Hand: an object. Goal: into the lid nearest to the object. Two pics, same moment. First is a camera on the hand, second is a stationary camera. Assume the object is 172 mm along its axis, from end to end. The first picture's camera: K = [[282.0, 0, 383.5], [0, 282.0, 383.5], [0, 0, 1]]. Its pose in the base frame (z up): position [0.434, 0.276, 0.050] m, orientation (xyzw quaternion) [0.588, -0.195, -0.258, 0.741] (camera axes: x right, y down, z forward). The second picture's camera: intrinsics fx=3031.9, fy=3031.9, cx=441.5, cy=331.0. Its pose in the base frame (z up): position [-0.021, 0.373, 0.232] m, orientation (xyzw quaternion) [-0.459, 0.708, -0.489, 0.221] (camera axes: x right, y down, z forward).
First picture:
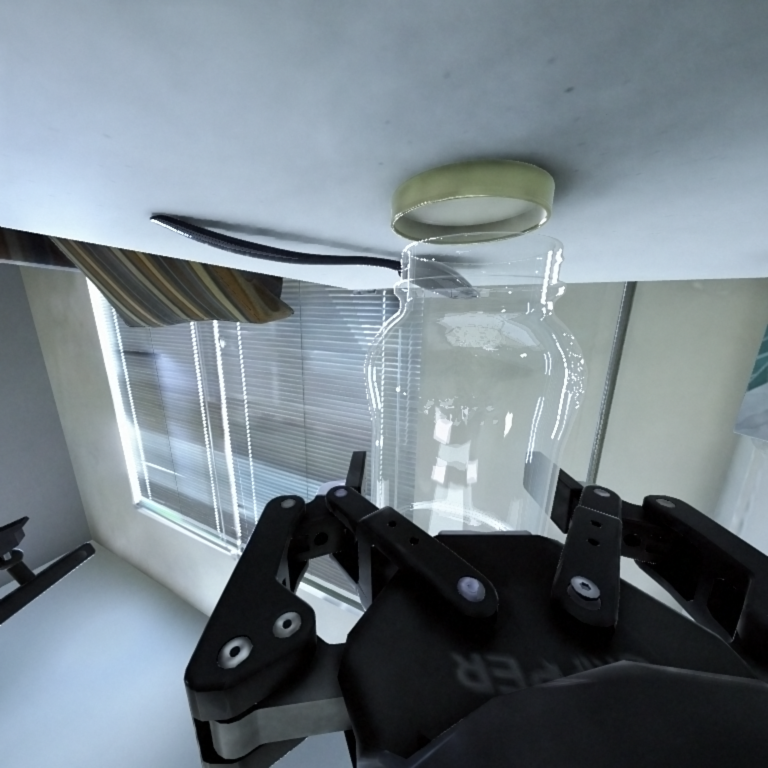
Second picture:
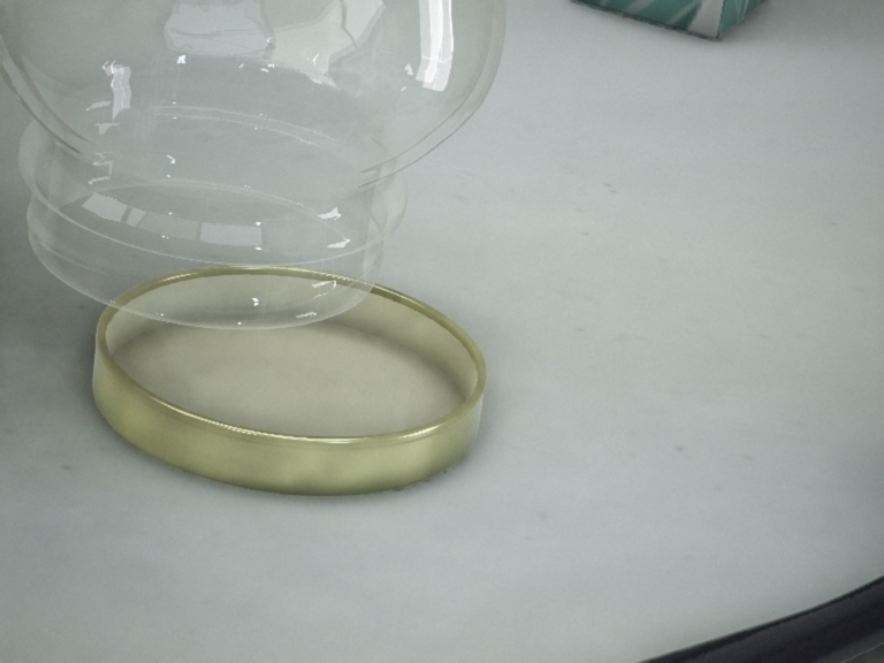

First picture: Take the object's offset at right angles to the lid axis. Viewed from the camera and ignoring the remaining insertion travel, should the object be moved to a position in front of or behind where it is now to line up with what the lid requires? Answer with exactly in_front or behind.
behind
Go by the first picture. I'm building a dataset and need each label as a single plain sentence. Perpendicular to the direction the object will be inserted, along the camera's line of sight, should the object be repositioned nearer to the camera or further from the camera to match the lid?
It should be repositioned further from the camera.
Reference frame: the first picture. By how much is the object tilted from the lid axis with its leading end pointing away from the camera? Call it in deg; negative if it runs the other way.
-1
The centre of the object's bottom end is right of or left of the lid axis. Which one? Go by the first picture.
Right
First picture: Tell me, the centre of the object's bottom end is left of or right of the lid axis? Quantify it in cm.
0.55 cm right
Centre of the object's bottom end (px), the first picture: (476, 251)
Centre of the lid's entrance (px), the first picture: (465, 226)
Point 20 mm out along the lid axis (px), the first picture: (461, 274)
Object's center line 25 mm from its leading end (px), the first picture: (470, 316)
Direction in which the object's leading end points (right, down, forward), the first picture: [0.02, -0.97, -0.25]
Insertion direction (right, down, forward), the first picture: [0.02, -0.97, -0.23]
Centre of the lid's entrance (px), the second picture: (293, 347)
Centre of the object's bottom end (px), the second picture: (203, 253)
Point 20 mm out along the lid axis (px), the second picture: (307, 239)
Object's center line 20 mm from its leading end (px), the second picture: (218, 143)
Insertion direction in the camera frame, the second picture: [-0.14, 0.90, 0.42]
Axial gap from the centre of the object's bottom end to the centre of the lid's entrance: 1.36 cm
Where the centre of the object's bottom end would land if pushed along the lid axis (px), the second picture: (195, 326)
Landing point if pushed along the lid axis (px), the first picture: (480, 212)
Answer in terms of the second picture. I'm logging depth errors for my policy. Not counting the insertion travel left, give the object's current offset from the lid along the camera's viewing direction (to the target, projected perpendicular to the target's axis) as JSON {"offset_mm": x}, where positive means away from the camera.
{"offset_mm": 3.6}
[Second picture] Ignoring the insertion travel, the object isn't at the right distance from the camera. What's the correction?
Bring it closer to the camera.
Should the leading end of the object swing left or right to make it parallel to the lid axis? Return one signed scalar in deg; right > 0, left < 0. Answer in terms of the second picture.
1
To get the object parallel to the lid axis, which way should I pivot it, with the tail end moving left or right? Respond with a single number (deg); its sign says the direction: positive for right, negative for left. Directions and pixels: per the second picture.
-1
